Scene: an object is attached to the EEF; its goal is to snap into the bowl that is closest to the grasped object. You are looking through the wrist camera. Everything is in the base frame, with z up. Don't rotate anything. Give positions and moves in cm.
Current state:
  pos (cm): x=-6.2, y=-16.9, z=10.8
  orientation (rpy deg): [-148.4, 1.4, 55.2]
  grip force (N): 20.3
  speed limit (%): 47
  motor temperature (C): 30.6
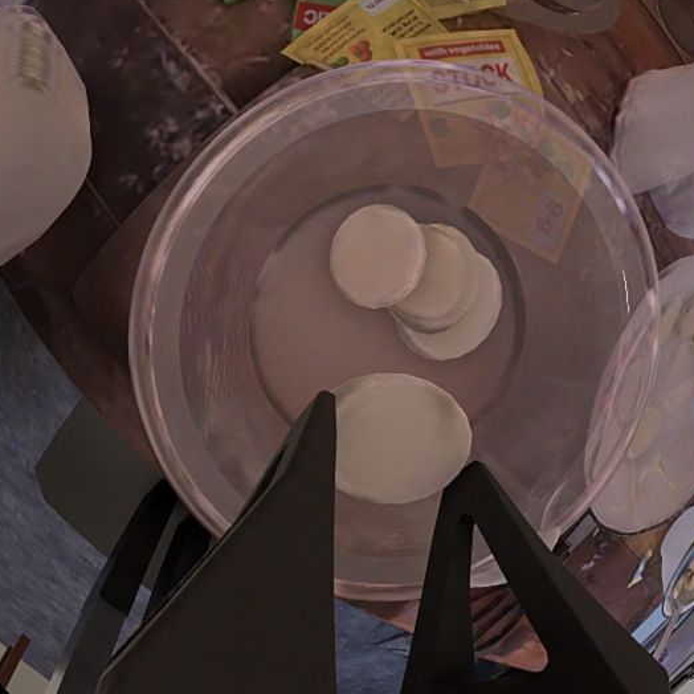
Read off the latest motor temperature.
30.6 C
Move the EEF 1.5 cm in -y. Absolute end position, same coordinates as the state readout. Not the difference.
x=-6.2, y=-18.4, z=10.8
